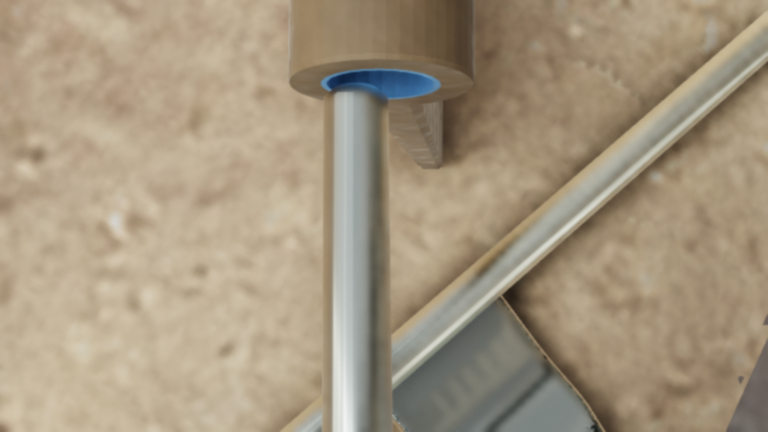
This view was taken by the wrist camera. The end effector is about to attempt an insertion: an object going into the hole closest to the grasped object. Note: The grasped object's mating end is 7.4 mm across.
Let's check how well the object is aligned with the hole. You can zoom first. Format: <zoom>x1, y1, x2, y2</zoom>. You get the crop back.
<zoom>170, 20, 480, 330</zoom>
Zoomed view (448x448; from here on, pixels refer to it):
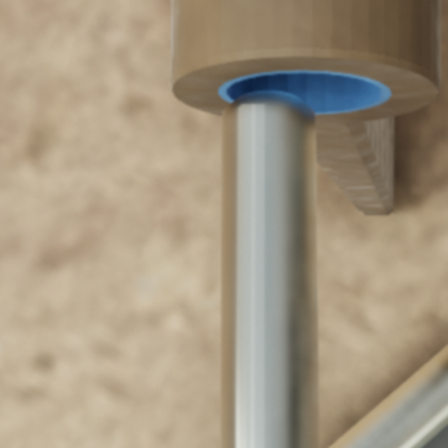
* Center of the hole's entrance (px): (304, 94)
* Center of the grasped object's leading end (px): (268, 103)
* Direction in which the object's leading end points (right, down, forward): [-0.01, -0.97, 0.24]
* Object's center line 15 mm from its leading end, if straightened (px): (266, 292)
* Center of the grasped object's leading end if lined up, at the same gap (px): (304, 113)
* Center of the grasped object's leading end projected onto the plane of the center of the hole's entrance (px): (268, 83)
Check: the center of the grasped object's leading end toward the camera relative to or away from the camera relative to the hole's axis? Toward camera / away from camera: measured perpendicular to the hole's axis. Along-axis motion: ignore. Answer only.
Toward
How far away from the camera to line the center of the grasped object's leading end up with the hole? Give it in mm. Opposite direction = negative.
3.2
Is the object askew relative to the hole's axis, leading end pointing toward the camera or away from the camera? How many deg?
Away, 8 degrees
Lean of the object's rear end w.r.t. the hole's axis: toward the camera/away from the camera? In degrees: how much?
Toward, 8 degrees
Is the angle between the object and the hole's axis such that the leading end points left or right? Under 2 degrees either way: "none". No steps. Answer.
none
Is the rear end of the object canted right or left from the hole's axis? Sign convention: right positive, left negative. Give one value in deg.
1
